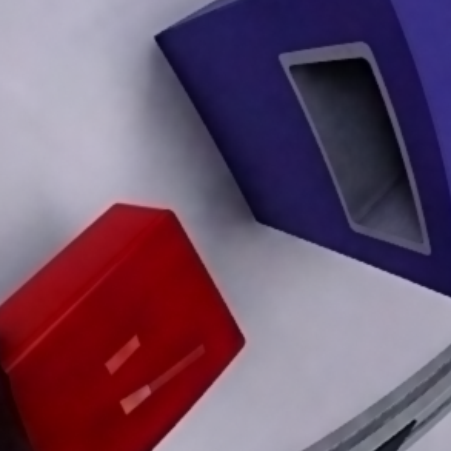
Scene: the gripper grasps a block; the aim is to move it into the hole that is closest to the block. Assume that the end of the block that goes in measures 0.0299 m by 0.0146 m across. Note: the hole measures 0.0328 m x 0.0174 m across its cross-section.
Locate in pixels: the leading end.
[187, 272]

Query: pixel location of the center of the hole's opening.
[361, 154]

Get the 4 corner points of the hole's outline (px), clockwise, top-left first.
[286, 65], [367, 56], [425, 245], [352, 222]

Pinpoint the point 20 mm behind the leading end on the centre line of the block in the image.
[98, 361]

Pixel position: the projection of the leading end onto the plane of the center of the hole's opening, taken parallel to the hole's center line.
[319, 160]

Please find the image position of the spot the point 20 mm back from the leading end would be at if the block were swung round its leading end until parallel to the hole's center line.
[88, 349]

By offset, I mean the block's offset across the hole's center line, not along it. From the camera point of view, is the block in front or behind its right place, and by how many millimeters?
Behind, 11.1 mm

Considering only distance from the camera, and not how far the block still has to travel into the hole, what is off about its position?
It is too far from the camera

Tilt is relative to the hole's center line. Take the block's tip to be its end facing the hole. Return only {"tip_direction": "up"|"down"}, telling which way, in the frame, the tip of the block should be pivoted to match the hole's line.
{"tip_direction": "down"}

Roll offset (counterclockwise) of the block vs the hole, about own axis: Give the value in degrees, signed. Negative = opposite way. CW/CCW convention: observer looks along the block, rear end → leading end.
-4

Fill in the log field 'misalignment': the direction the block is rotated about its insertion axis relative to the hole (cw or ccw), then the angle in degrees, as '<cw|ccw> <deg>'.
cw 4

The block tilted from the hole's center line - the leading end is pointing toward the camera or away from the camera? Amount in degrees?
13° away
